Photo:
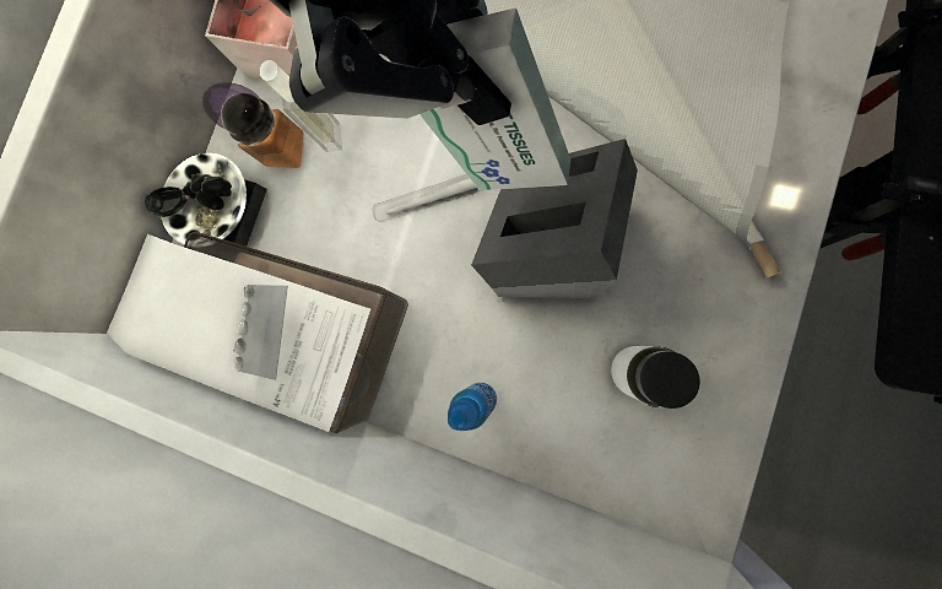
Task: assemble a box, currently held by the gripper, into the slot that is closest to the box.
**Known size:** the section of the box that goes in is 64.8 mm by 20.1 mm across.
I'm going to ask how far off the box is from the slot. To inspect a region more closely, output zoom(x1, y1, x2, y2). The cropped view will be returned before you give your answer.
zoom(440, 80, 640, 280)
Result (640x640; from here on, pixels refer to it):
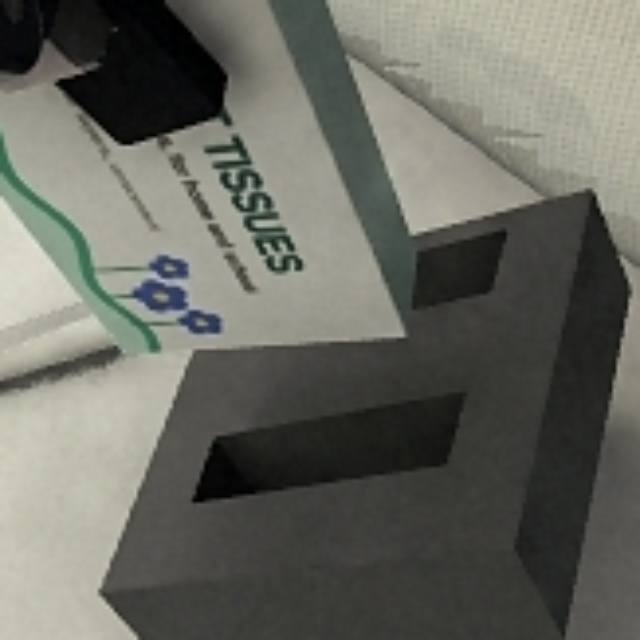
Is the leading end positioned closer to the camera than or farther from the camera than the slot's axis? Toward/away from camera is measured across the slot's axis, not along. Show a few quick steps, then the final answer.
Leading end at (265, 306), slot at (321, 450)
Gap along the axis ≈ 36.9 mm
Pushed straight in, it lands at (336, 420)
Its miss has a component of 16.5 px farther from the camera
Scale that way ≈ 2.62 px/mm
Offset = 16.5 / 2.62 = 6.3 mm
Final answer: farther
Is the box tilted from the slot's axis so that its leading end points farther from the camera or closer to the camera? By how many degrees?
farther, 22°
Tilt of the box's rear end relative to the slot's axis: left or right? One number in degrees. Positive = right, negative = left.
+1
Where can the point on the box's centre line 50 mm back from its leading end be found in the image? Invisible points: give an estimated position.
(187, 168)
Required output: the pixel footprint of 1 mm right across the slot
4.4
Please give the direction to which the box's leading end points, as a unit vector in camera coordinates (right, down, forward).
[0.40, 0.28, 0.87]
